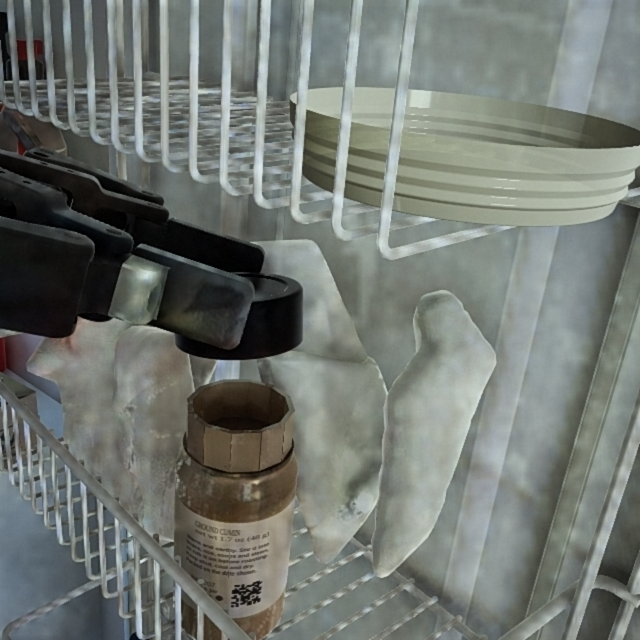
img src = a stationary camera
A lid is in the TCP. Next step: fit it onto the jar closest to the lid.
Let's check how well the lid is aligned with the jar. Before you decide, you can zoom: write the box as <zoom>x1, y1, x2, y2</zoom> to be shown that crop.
<zoom>140, 270, 340, 470</zoom>
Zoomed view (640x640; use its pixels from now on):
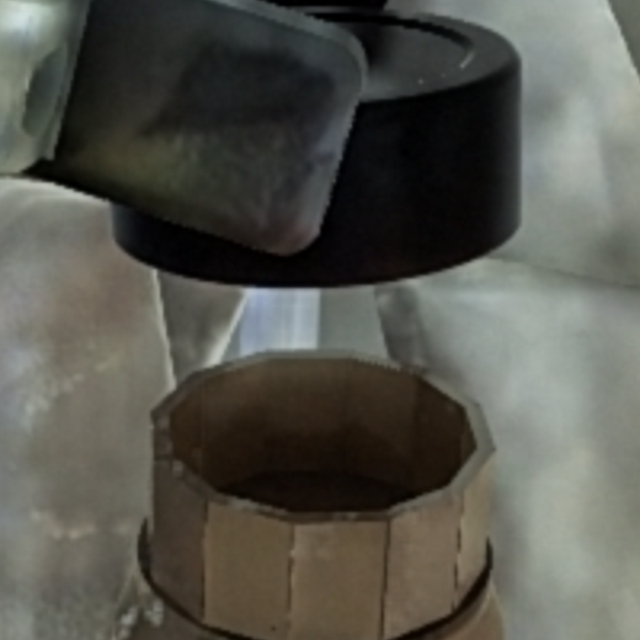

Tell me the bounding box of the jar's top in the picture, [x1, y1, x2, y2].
[151, 346, 493, 522]

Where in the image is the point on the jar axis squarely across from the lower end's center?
(336, 217)

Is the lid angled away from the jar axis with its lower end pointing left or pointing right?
Right

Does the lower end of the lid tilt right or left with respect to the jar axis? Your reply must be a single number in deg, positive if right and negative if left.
5

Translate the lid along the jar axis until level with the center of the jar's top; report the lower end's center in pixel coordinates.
(305, 430)

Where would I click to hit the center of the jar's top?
(323, 428)

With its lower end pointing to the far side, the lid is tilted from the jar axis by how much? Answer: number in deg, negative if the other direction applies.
-7

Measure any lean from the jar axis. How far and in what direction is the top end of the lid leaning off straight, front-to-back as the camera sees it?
7° away from the camera

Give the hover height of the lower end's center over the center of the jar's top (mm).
26

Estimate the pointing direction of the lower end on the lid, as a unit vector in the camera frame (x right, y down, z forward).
[0.00, 0.96, 0.29]

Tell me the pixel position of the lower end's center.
(318, 219)

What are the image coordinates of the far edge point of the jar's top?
(327, 345)

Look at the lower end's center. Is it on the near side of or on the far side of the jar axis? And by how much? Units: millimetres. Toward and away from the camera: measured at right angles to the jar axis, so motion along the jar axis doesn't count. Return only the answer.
1 mm to the near side

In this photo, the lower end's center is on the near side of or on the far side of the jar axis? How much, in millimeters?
1 mm to the near side

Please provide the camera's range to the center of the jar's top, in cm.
26.1 cm

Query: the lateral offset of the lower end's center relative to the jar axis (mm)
2
